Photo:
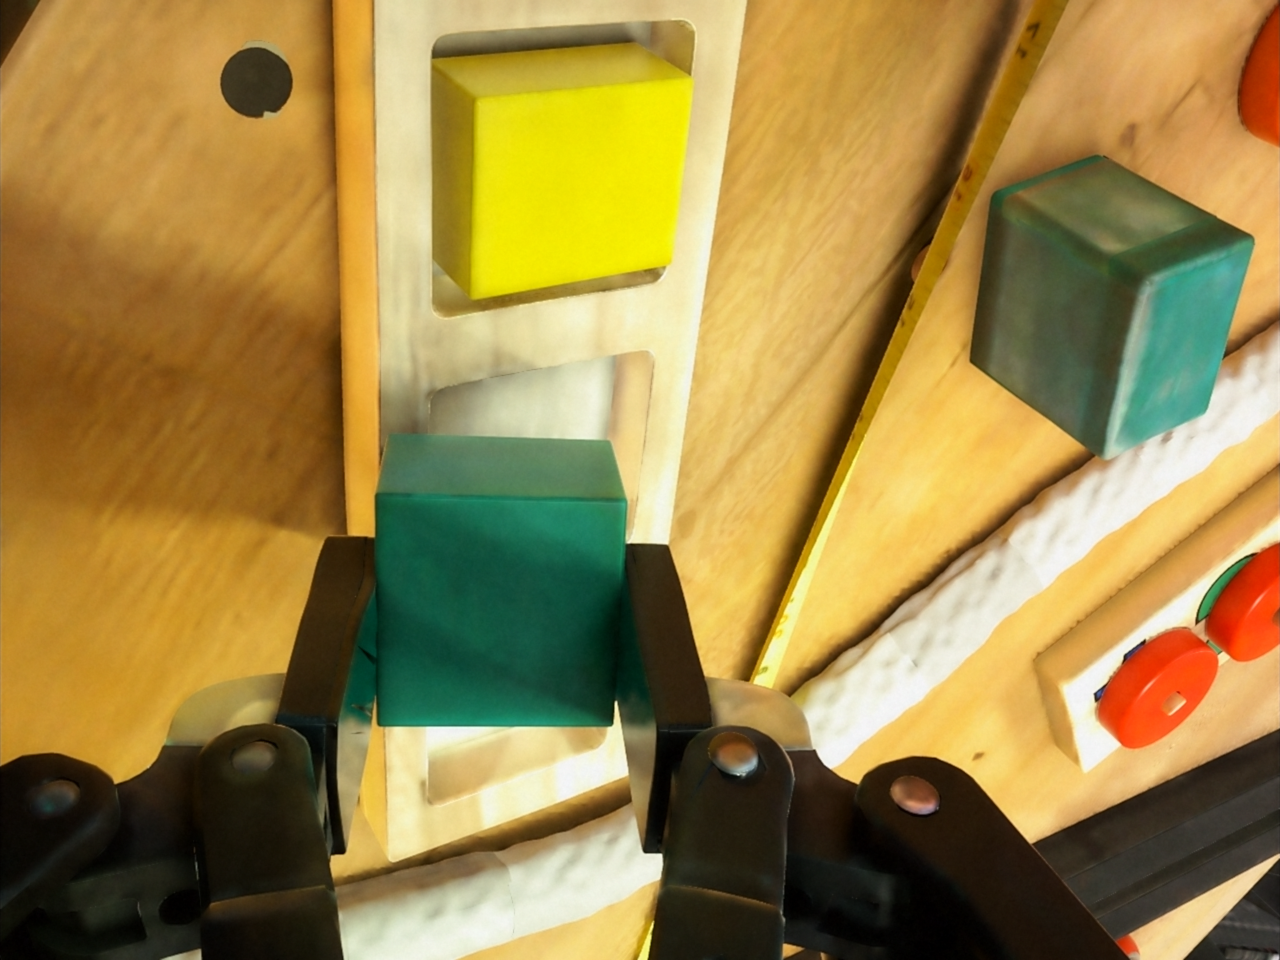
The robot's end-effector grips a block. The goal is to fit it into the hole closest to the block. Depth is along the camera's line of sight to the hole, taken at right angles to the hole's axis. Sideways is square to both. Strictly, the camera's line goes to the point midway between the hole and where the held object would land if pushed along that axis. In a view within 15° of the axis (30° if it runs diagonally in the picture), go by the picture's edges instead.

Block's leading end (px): (498, 543)
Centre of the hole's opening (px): (540, 474)
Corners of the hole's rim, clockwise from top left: (429, 388), (657, 346), (631, 544), (425, 599)
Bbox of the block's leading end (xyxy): [387, 431, 613, 646]
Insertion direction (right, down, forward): [-0.49, -0.54, 0.68]
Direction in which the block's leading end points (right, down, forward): [-0.11, -0.36, 0.93]
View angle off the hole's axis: 44°
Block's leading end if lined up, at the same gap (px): (578, 521)
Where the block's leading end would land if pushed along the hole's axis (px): (462, 494)
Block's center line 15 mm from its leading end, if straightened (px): (542, 605)
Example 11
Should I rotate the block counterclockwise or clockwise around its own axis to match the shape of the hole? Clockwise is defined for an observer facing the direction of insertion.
Counterclockwise
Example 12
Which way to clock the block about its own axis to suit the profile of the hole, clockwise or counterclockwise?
Counterclockwise
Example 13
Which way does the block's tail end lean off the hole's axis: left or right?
Left
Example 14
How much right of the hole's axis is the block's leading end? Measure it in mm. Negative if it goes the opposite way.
-12
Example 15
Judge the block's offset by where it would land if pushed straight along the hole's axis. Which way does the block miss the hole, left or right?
left
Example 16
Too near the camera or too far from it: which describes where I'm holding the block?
Too near the camera.
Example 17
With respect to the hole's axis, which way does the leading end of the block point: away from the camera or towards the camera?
Away
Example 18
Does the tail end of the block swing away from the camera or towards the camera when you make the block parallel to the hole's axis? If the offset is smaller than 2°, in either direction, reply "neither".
Away
